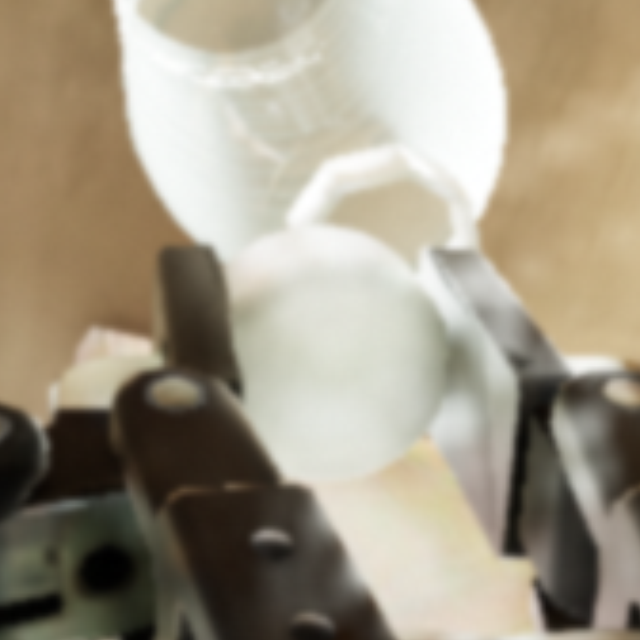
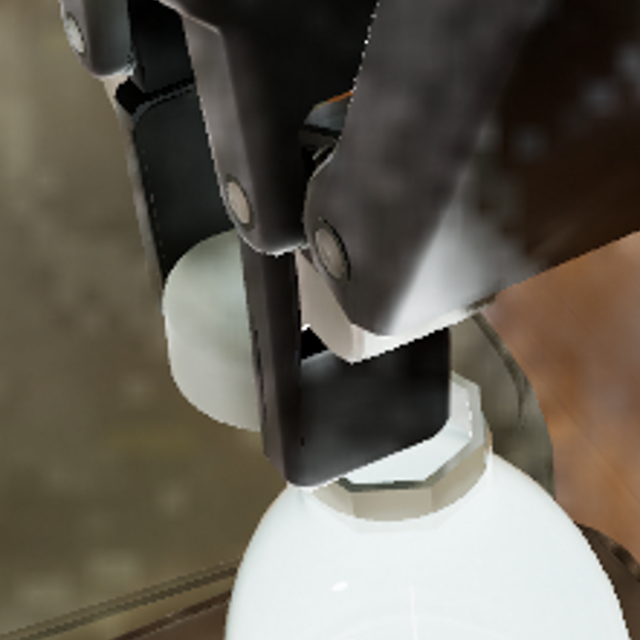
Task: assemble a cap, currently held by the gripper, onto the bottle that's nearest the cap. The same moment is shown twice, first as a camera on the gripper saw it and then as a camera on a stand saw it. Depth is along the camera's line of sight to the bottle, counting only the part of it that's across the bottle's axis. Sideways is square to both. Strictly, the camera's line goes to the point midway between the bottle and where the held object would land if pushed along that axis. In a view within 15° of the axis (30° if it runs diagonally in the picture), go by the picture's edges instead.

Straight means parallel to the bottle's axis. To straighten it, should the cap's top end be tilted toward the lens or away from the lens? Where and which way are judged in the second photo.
Toward the lens, 2.1 degrees.
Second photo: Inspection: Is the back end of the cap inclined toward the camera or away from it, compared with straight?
The back end is inclined 2.1° away from the camera.
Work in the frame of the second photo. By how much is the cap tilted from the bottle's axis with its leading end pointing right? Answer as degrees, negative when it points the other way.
-6.5
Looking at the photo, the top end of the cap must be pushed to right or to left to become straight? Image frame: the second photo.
left
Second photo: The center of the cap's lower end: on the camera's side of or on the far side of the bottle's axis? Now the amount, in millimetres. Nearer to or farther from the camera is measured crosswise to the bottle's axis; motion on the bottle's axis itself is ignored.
7.0 mm to the far side
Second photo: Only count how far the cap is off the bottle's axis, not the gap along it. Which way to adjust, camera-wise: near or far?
Near.
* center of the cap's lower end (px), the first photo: (312, 334)
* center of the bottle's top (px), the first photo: (390, 254)
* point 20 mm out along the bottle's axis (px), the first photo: (427, 331)
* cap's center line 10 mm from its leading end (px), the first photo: (327, 368)
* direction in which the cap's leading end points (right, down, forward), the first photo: [-0.02, -0.26, 0.97]
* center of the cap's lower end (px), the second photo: (285, 353)
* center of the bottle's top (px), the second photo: (387, 419)
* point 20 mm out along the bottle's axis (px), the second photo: (370, 303)
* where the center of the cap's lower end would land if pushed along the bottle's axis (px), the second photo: (293, 395)
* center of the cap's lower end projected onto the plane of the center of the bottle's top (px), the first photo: (302, 305)
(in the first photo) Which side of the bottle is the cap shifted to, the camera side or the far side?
The far side, 2.6 mm.
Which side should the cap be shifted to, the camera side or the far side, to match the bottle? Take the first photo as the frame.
The camera side, 2.6 mm.
